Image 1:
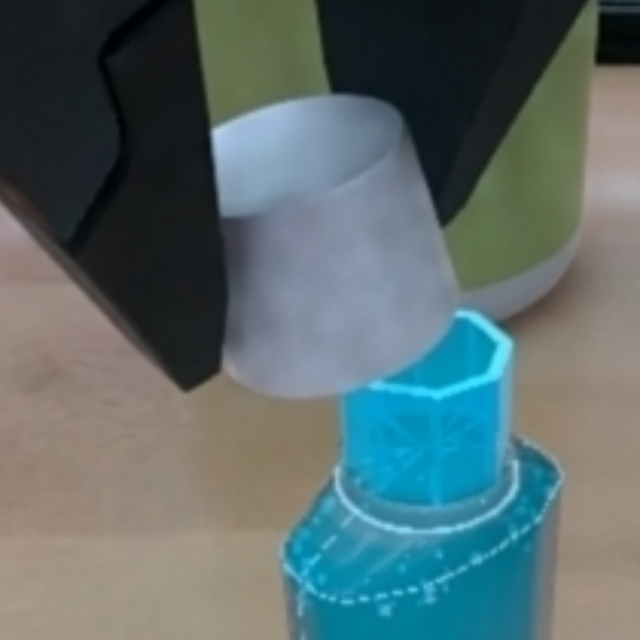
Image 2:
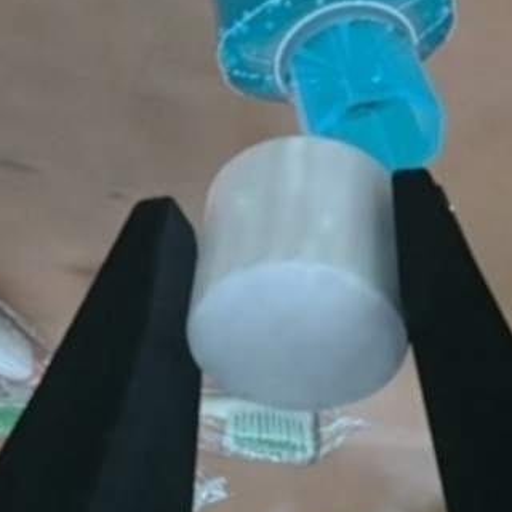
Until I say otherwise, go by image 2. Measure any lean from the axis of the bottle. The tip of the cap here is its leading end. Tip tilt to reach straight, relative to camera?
8.2° toward the camera.
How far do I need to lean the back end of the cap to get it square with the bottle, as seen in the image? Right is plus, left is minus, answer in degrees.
11.3°
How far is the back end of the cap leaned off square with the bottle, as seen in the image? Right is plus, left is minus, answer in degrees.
-11.3°
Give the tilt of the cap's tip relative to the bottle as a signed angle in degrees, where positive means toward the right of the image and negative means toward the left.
+11.3°
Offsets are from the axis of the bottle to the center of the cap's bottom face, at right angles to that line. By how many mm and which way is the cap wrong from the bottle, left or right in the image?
11 mm left
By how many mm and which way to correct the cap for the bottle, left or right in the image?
11 mm right
